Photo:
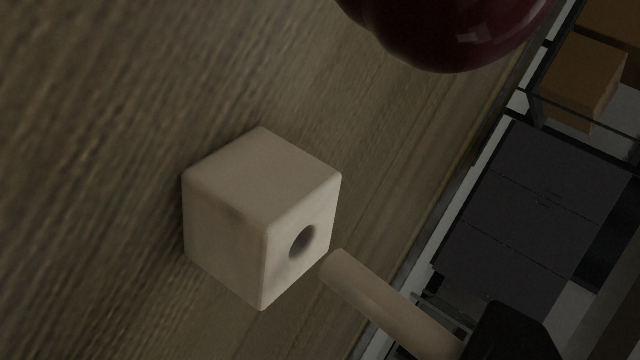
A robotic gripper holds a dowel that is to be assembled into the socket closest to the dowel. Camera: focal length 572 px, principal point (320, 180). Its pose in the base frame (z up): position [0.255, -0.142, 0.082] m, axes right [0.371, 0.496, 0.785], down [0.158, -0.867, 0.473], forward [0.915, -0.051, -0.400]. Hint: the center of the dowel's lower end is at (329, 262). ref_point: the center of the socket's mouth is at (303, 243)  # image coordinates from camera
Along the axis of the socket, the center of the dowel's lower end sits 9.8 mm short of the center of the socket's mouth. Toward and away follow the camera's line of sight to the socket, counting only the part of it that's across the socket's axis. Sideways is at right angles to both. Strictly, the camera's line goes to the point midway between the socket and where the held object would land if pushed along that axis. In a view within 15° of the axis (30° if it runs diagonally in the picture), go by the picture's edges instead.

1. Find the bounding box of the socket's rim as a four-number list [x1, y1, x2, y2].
[290, 225, 315, 261]
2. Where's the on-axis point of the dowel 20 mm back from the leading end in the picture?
(395, 315)
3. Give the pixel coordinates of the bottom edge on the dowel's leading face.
(318, 277)
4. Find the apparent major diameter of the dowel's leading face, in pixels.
37
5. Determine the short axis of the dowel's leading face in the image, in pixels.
13
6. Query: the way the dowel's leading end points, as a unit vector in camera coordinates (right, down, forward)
[-0.73, -0.52, 0.44]
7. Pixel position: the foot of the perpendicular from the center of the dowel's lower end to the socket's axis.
(334, 264)
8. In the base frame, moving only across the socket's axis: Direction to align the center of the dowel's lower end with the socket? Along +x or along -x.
+x
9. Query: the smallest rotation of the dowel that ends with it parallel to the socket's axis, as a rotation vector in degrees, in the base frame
[-4, 3, 0]
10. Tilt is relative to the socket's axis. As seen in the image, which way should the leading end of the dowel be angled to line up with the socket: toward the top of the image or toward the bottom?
bottom
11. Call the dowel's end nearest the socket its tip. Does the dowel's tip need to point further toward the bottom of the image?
Yes
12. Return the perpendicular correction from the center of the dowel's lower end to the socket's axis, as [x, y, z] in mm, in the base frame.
[3.4, -0.3, 0.0]
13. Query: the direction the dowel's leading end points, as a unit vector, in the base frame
[0.05, 0.07, -1.00]
